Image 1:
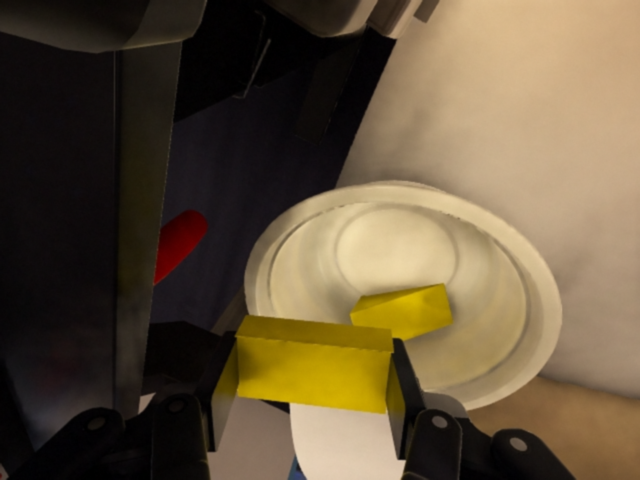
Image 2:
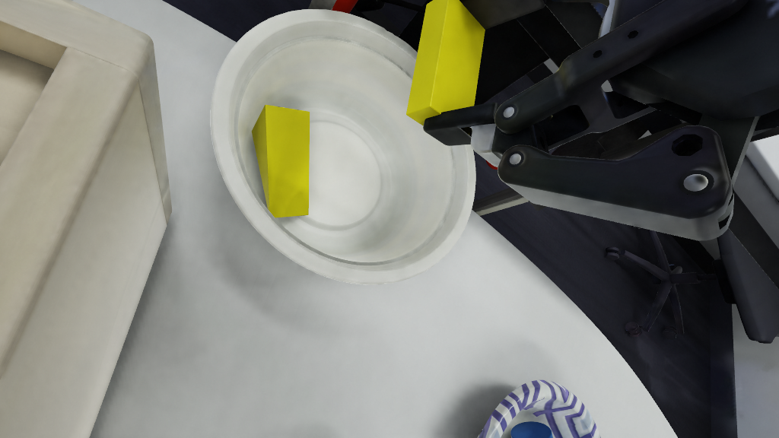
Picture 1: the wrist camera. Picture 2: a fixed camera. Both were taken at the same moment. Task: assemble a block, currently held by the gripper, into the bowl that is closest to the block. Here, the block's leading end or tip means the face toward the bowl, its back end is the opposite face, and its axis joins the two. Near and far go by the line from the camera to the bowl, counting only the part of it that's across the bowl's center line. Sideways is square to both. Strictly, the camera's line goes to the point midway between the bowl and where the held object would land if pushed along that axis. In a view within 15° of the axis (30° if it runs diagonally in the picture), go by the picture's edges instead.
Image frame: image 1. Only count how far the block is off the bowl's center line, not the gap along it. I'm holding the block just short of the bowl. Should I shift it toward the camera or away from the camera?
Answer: I should shift it away from the camera.
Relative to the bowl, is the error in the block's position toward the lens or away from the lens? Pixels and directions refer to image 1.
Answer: Toward the lens
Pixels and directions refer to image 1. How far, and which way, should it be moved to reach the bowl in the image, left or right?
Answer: 27.9 mm right
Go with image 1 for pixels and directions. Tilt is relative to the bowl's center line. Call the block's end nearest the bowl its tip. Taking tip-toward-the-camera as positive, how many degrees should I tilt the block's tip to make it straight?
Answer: 14 degrees
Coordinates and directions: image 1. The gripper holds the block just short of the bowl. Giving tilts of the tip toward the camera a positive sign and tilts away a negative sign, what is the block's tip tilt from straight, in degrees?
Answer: -14°
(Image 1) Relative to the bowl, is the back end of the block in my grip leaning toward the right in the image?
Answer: Yes
